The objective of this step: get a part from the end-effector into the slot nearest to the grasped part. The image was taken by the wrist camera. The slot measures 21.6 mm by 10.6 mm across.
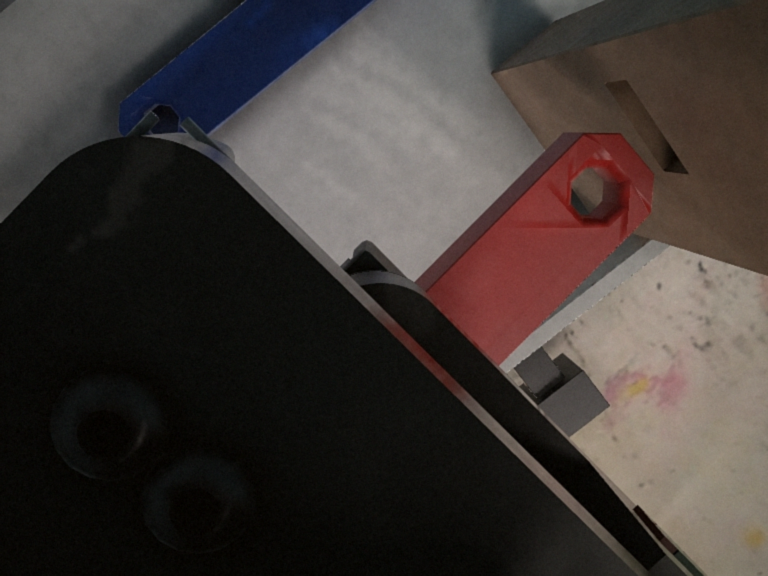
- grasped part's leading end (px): x=626, y=153
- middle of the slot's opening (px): x=646, y=127
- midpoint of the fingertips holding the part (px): x=336, y=435
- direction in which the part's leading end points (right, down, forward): [0.71, -0.71, 0.00]
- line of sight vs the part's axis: 71 degrees
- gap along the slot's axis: 7.6 mm
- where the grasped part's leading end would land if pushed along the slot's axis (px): x=659, y=127
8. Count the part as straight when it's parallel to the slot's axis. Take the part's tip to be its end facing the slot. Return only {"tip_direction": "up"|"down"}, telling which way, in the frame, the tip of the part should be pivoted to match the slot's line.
{"tip_direction": "down"}
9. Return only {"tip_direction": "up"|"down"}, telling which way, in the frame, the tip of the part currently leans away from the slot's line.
{"tip_direction": "up"}
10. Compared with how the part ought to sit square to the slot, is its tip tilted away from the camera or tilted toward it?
Away from the camera
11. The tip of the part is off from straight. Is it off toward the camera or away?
away
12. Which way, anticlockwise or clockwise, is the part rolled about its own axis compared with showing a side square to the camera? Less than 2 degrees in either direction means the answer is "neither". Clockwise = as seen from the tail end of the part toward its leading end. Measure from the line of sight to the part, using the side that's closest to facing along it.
clockwise
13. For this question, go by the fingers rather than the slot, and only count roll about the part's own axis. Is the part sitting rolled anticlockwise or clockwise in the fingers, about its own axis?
clockwise
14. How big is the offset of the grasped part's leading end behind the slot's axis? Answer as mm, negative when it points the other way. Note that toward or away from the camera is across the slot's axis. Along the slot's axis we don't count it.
-5.7
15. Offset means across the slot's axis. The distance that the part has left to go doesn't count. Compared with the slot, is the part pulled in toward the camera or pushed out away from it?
Pulled in
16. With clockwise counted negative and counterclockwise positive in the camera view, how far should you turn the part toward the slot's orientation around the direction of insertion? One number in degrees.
+3°
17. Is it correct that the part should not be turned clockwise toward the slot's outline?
Yes
